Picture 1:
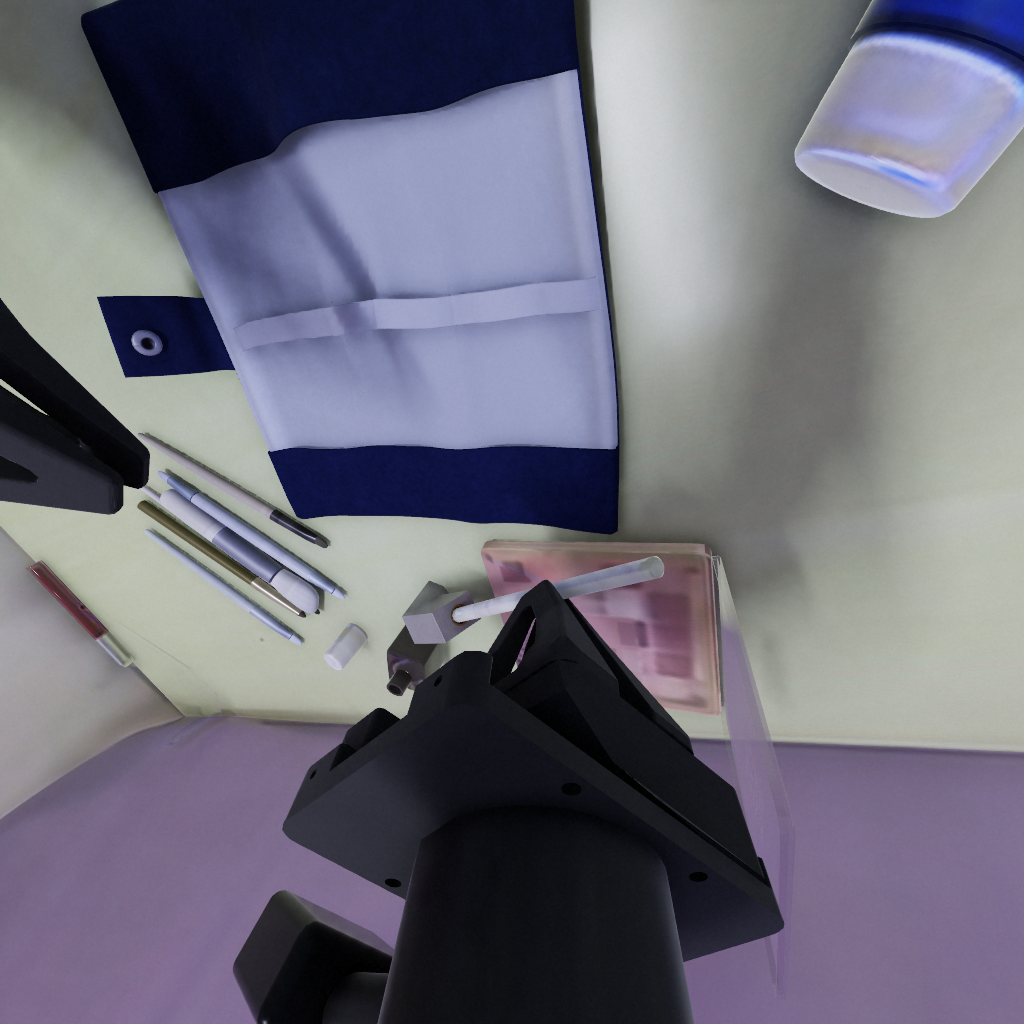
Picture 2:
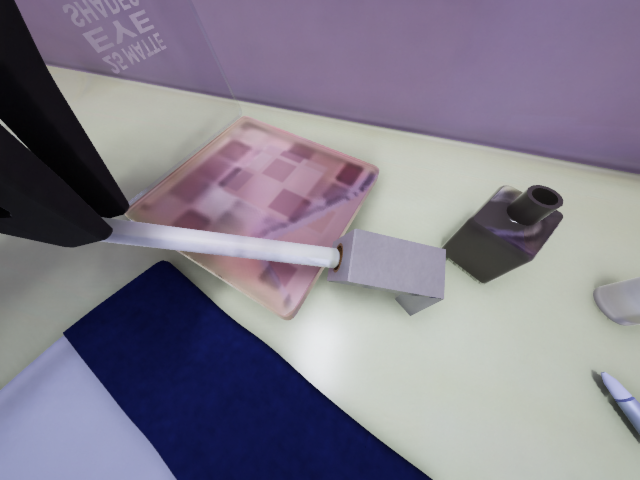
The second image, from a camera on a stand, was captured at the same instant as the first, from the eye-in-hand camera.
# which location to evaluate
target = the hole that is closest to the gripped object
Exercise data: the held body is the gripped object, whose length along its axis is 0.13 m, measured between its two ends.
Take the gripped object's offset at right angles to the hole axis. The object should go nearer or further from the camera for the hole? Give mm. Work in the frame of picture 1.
Further, 2 mm.
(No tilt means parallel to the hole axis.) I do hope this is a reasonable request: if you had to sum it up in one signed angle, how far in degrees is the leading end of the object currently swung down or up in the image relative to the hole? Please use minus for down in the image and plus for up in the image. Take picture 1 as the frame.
-4°
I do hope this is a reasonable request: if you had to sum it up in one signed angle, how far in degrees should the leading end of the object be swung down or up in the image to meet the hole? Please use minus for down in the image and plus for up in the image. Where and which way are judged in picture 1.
+4°
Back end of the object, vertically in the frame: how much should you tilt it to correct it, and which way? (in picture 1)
4°, down
